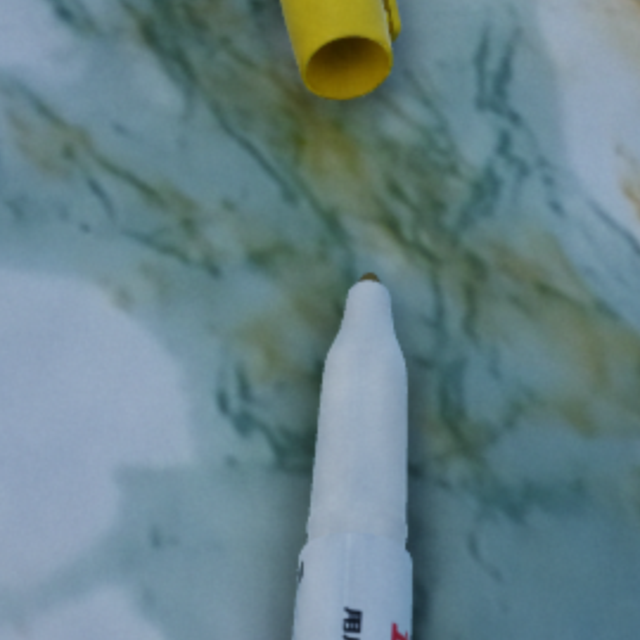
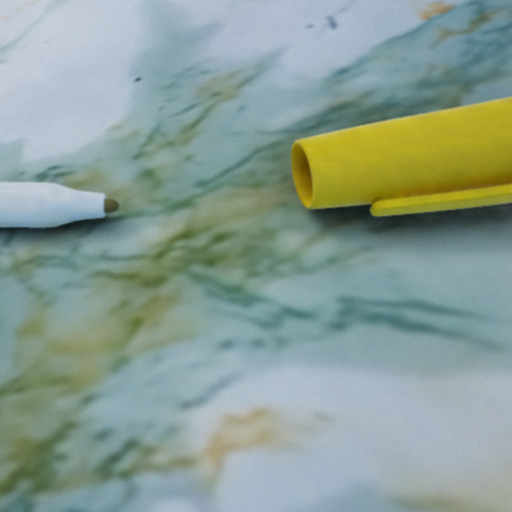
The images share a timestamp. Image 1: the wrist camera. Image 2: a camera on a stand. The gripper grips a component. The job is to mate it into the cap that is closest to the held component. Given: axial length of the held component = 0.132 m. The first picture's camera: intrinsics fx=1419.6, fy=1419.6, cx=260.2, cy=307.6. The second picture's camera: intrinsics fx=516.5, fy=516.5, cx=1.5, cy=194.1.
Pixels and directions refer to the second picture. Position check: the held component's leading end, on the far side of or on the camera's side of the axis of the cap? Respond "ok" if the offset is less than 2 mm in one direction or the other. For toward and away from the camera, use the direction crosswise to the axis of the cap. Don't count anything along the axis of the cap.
far side
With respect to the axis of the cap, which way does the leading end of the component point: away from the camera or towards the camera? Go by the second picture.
towards
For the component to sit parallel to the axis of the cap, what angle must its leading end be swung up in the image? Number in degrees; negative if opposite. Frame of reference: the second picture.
9
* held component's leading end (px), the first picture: [369, 273]
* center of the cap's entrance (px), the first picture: [347, 68]
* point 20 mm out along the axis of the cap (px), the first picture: [379, 202]
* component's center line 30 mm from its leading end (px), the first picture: [357, 532]
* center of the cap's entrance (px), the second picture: [301, 174]
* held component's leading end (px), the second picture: [119, 205]
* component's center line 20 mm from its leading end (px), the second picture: [11, 204]
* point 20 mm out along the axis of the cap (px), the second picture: [164, 196]
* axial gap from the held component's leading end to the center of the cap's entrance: 27 mm
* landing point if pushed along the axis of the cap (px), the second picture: [296, 177]
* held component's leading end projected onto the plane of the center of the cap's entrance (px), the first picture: [327, 84]
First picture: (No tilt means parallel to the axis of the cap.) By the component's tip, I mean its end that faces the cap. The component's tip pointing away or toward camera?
away
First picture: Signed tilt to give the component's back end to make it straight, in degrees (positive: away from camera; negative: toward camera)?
+4°
